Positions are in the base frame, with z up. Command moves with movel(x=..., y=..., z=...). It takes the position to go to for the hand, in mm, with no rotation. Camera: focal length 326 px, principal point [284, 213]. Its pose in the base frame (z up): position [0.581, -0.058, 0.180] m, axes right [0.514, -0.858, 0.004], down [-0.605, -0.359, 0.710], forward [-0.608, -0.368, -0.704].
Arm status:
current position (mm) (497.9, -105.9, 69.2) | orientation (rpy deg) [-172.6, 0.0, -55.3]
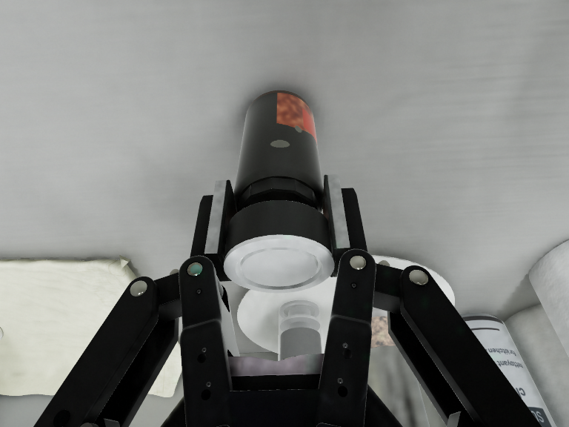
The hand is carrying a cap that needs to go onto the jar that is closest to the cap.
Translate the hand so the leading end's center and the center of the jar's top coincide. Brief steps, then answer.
Now at (497.9, -105.9, 69.2)
Move by (-1.6, -0.8, -8.9)
x: 497.9 - 1.6 = 496.3
y: -105.9 - 0.8 = -106.7
z: 69.2 - 8.9 = 60.3
Answer: movel(x=496.3, y=-106.7, z=60.3)
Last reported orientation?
[-172.6, 0.0, -55.3]
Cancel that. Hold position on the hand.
movel(x=497.9, y=-105.9, z=69.2)
